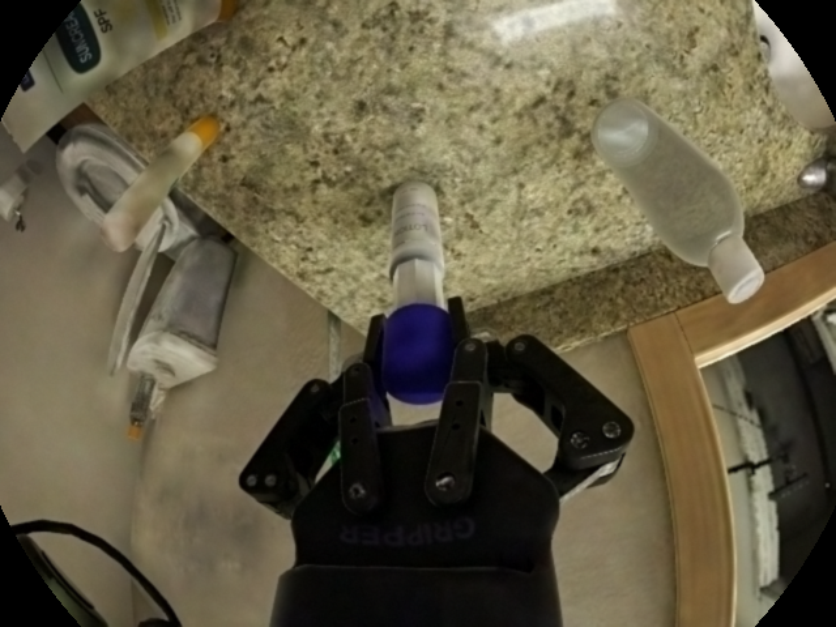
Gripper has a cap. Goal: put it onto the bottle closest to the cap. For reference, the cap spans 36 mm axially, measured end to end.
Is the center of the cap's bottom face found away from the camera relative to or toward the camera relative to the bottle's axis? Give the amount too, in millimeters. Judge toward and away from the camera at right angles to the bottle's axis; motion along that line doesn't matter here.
15 mm toward
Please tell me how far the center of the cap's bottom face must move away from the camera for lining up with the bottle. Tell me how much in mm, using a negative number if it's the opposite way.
15
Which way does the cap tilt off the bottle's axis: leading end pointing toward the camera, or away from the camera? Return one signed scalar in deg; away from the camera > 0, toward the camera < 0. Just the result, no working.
13
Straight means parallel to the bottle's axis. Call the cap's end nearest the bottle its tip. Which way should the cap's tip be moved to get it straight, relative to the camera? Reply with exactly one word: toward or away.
toward
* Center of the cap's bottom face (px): [419, 330]
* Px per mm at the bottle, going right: 1.7
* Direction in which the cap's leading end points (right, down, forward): [-0.02, -0.68, 0.73]
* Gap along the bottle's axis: 17 mm
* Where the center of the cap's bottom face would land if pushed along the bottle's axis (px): [418, 302]
